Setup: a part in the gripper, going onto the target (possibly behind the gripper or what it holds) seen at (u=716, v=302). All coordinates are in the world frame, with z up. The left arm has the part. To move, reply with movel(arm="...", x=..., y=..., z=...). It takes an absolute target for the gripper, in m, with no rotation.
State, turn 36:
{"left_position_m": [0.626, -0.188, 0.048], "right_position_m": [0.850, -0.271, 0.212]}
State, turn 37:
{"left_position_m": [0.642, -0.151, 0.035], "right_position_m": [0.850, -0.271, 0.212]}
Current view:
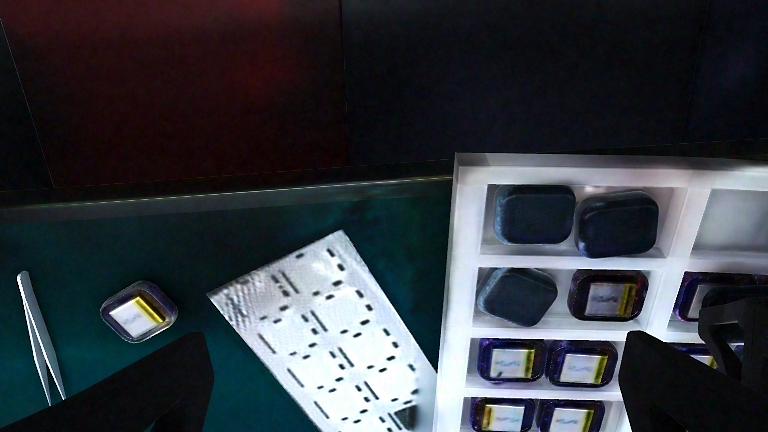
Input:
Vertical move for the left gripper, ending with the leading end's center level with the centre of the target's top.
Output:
movel(arm="left", x=0.642, y=-0.151, z=0.019)
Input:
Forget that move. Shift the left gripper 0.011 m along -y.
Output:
movel(arm="left", x=0.642, y=-0.162, z=0.035)
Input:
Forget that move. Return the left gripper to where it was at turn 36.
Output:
movel(arm="left", x=0.626, y=-0.188, z=0.048)
